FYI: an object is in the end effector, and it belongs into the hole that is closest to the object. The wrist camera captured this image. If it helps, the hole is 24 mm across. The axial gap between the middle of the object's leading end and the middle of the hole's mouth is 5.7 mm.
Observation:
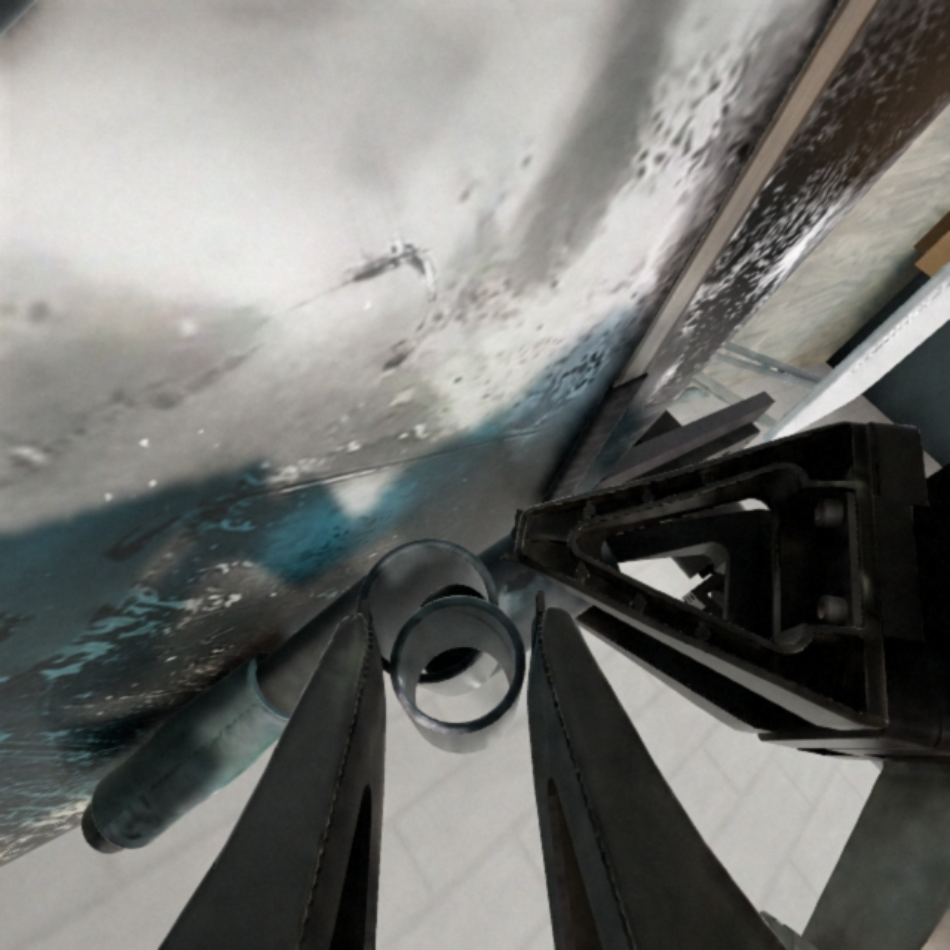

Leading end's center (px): x=462, y=694
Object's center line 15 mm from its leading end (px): x=459, y=674
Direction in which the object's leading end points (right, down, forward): [0.01, 0.51, 0.86]
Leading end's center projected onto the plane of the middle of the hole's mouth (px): x=465, y=696
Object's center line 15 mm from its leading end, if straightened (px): x=453, y=689
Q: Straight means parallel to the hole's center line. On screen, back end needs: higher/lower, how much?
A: Lower, 7.9°
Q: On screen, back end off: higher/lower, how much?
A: Higher, 7.9°
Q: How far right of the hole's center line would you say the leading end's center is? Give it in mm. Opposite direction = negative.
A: 8
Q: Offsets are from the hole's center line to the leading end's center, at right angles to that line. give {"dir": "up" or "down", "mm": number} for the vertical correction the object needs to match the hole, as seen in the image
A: {"dir": "up", "mm": 16}
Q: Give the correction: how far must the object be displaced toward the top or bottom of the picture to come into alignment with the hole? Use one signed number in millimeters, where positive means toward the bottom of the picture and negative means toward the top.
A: -16 mm
